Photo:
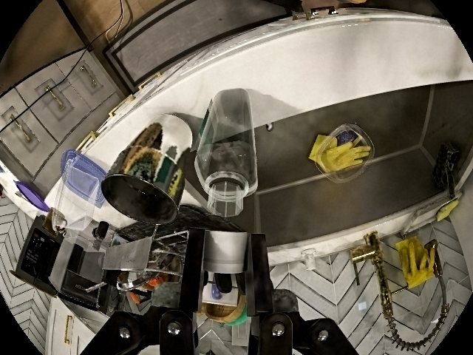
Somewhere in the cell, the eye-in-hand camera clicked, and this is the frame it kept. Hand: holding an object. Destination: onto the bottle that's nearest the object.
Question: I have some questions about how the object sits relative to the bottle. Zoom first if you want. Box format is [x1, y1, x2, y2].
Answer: [160, 180, 280, 300]
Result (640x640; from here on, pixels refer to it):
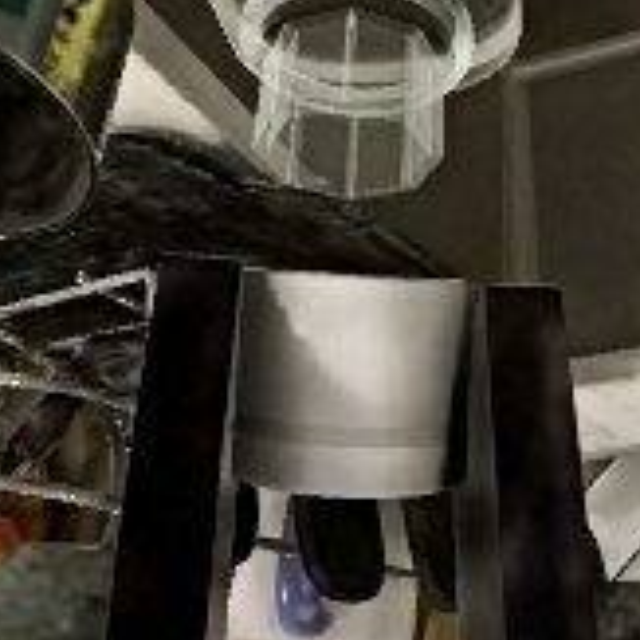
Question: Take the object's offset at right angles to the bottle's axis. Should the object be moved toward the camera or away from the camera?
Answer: toward the camera
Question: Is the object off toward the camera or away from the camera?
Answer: away from the camera
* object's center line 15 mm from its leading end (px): [344, 434]
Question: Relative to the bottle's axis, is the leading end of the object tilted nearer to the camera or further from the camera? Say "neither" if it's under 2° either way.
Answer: nearer
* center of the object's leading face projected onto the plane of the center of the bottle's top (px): [358, 179]
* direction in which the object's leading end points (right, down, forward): [0.05, -0.95, 0.31]
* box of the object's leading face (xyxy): [228, 267, 475, 282]
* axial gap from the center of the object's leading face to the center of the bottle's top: 10.6 mm
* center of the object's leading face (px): [352, 276]
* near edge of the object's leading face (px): [354, 274]
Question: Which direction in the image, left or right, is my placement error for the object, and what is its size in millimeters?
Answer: Right, 1.2 mm
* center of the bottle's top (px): [347, 154]
